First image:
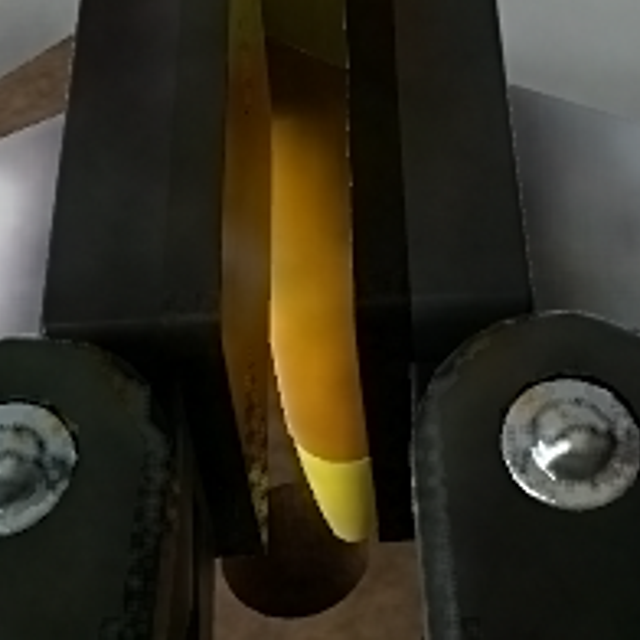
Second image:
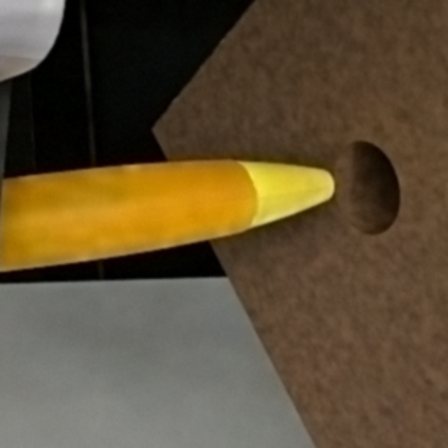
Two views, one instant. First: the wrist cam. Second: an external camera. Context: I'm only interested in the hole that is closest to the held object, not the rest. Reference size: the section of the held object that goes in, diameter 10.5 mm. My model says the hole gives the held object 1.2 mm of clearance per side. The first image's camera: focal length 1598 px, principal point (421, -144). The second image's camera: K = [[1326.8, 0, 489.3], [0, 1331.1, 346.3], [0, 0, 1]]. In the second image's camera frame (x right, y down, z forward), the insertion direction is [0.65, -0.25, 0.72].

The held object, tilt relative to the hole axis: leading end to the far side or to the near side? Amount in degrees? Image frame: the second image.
0°
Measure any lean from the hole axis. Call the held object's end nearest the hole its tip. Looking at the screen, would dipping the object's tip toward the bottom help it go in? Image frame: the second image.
No
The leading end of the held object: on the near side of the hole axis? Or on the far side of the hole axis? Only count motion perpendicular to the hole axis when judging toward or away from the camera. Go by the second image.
far side
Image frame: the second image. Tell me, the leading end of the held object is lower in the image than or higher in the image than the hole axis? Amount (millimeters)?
higher, 1.7 mm
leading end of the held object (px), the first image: (354, 519)
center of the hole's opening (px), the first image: (296, 547)
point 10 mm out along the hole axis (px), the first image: (285, 474)
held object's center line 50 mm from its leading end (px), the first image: (319, 103)
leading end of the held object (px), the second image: (324, 184)
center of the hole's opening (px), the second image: (366, 188)
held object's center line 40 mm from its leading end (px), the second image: (65, 217)
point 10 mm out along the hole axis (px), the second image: (311, 201)
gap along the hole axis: 2.8 mm
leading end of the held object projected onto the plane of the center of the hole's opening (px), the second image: (339, 181)
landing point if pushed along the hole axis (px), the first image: (356, 539)
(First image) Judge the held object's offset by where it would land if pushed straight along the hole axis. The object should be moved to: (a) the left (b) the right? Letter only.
a
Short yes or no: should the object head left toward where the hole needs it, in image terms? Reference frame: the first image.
Yes
